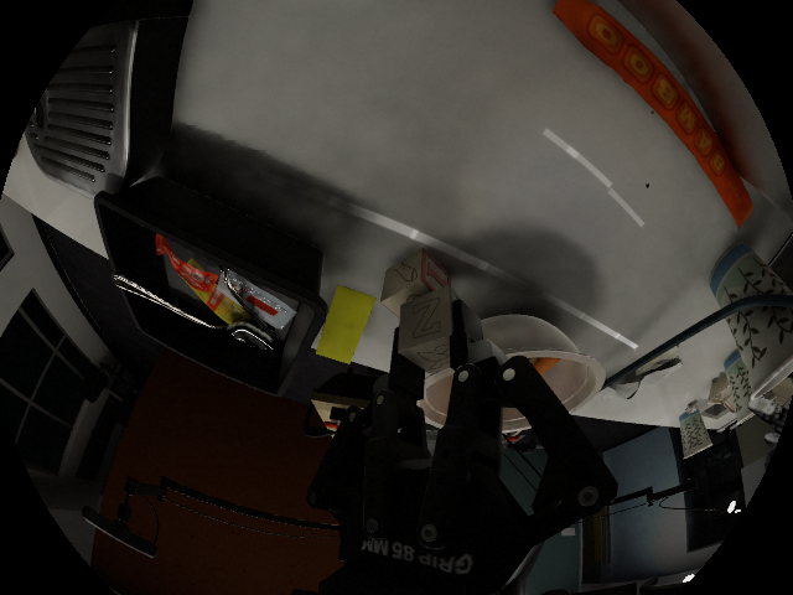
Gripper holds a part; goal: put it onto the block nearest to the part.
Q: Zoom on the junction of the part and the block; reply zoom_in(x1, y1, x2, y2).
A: zoom_in(340, 190, 540, 390)
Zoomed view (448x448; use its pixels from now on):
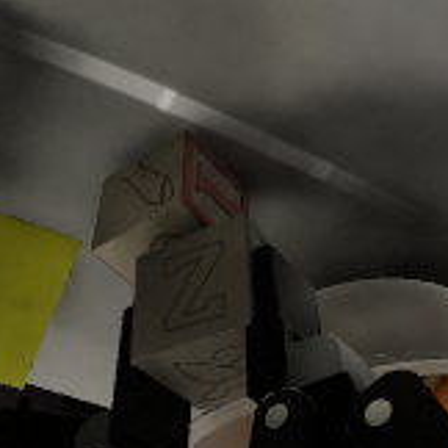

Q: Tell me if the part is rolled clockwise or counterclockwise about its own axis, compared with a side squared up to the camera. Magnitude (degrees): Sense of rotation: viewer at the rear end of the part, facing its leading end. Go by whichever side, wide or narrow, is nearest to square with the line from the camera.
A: counterclockwise, 29°

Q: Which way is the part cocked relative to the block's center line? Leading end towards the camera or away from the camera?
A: towards

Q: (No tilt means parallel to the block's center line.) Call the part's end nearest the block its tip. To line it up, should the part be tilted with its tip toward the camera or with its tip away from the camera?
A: Tilt it 4° with its tip away from the camera.

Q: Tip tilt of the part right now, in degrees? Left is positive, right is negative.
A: +2°

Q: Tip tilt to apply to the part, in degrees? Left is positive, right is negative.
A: -2°

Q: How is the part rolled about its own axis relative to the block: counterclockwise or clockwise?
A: clockwise

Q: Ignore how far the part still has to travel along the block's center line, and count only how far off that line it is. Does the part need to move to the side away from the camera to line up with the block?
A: Yes

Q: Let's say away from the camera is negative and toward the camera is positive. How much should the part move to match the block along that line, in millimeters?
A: -3.2 mm

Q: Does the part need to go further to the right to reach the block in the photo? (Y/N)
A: N

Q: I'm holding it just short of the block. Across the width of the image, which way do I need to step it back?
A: To the left.

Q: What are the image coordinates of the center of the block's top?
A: (171, 260)

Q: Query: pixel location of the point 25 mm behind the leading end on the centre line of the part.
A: (223, 354)

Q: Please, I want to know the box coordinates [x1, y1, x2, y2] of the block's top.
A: [88, 199, 252, 310]

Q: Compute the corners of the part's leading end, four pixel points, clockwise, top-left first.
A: (135, 256), (245, 210), (299, 277), (198, 312)

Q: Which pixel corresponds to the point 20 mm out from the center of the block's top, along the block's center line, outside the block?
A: (166, 323)

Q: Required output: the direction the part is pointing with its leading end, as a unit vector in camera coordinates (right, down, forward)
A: [0.06, -0.77, 0.64]

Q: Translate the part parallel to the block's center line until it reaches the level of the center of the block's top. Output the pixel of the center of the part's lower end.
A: (220, 254)

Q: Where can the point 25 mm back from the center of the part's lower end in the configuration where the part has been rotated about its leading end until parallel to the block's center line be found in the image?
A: (219, 350)
